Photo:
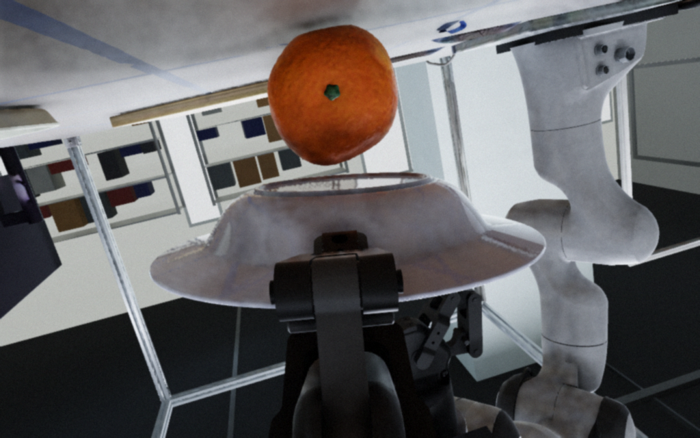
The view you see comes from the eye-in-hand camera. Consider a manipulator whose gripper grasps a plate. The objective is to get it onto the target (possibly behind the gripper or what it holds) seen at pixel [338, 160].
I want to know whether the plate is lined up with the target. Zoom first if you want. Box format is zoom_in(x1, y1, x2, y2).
zoom_in(210, 40, 500, 330)
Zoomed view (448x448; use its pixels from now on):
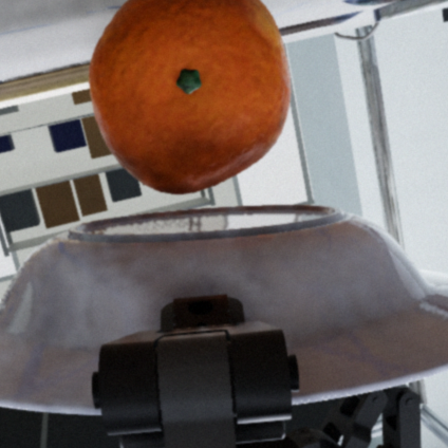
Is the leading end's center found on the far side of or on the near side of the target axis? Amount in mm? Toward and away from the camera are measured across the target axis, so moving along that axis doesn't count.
Can't tell exactly from this view: probably between 8.0 mm to the near side and 5.0 mm to the far side. I'd look again from closer, or from another side.
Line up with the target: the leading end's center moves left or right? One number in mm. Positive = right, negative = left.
-0.2
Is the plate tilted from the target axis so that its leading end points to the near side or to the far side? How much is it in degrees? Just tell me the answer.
5 deg to the far side
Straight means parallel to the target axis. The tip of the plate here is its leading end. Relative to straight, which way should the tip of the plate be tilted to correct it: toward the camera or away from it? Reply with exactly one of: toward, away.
toward
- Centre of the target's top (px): [198, 186]
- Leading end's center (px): [205, 217]
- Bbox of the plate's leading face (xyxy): [67, 204, 343, 235]
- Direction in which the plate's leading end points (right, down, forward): [-0.07, -0.98, -0.17]
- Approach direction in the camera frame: [-0.21, -0.94, -0.26]
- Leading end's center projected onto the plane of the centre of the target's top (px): [199, 187]
